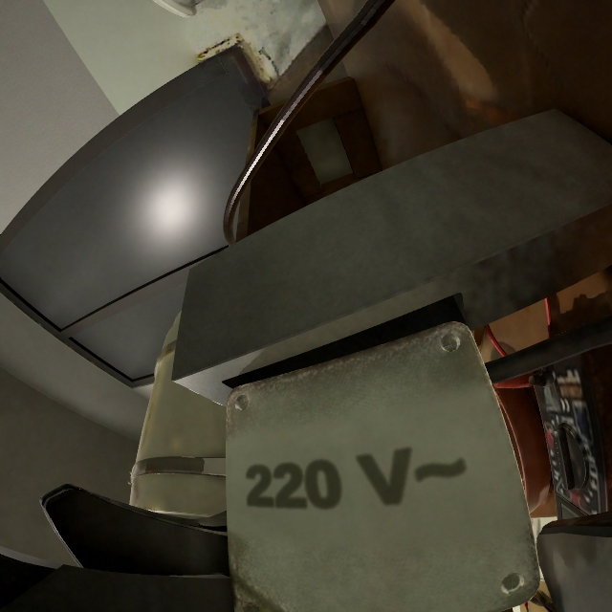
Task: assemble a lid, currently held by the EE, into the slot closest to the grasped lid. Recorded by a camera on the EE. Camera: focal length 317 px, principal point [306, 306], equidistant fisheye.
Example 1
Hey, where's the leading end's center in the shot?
[343, 367]
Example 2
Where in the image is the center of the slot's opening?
[339, 355]
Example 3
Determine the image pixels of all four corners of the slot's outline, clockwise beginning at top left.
[219, 381], [461, 291], [465, 322], [249, 398]
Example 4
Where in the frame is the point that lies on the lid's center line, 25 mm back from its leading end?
[355, 442]
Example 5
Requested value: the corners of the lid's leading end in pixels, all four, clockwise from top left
[229, 386], [458, 316], [459, 340], [253, 400]
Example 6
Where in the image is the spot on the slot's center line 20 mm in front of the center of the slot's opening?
[350, 414]
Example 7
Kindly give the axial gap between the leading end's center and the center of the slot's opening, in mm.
2.9
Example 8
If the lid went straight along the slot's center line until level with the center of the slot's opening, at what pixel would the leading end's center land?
[341, 359]
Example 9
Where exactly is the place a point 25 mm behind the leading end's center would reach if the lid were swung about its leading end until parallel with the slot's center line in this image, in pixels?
[357, 442]
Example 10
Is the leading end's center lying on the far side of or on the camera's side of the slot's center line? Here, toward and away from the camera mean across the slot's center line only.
Far side
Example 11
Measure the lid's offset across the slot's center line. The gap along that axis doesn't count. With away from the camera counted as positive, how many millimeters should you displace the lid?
-2.4 mm
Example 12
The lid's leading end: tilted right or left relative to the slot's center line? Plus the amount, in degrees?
1° right
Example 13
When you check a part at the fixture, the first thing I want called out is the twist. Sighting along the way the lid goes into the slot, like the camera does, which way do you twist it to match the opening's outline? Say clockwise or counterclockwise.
counterclockwise
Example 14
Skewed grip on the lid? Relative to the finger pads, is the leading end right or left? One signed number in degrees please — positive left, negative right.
-1
